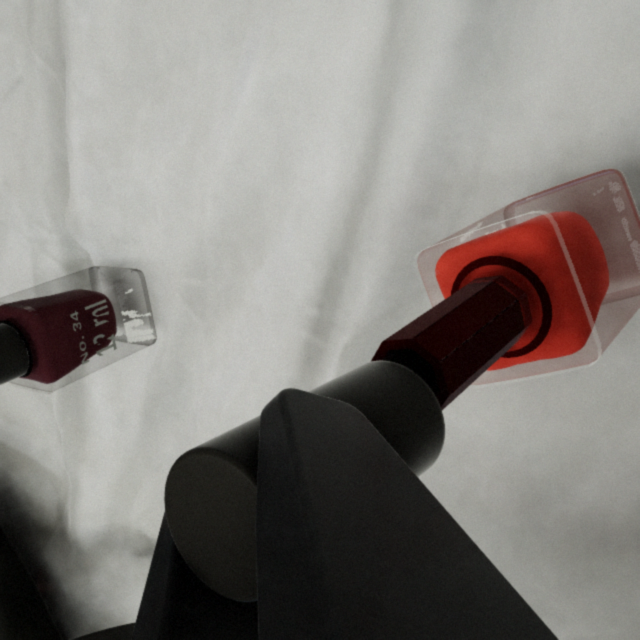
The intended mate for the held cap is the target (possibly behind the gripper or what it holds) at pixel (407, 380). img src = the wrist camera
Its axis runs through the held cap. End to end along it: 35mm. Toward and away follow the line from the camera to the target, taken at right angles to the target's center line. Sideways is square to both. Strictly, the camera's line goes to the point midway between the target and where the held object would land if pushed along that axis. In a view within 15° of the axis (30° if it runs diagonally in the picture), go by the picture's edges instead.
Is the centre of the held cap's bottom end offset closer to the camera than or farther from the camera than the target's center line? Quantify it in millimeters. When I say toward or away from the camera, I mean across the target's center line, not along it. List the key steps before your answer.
Leading end at (390, 418), target at (407, 380)
Gap along the axis ≈ 3.9 mm
Pushed straight on, it lands at (404, 407)
Its miss has a component of 19.4 px farther from the camera
Scale that way ≈ 5.52 px/mm
Offset = 19.4 / 5.52 = 3.5 mm
Answer: farther, 3.5 mm

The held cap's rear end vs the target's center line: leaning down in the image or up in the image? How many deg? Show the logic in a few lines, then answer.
Leading end at (390, 418)
30 mm back along its center line: (248, 508)
If it were straight, that would be at (251, 535)
The difference has a component of 22.8 px up in the image
At about 9.39 px/mm, that's 22.8 / 9.39 = 2.4 mm
Its rear end leans asin(2.4 / 30) = 5° that way, so its leading end points down in the image
Answer: up, 5 degrees

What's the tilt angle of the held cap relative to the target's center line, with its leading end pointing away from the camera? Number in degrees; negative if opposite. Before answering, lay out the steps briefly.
Leading end at (390, 418)
30 mm back along its center line: (248, 508)
If it were straight, that would be at (251, 535)
The difference has a component of 12.8 px closer to the camera
At about 5.61 px/mm, that's 12.8 / 5.61 = 2.3 mm
Its rear end leans asin(2.3 / 30) = 4° that way, so its leading end points farther from the camera
Answer: 4
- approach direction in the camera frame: [0.58, -0.32, 0.75]
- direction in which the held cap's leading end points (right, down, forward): [0.58, -0.22, 0.78]
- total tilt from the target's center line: 6 degrees
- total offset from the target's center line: 4.4 mm
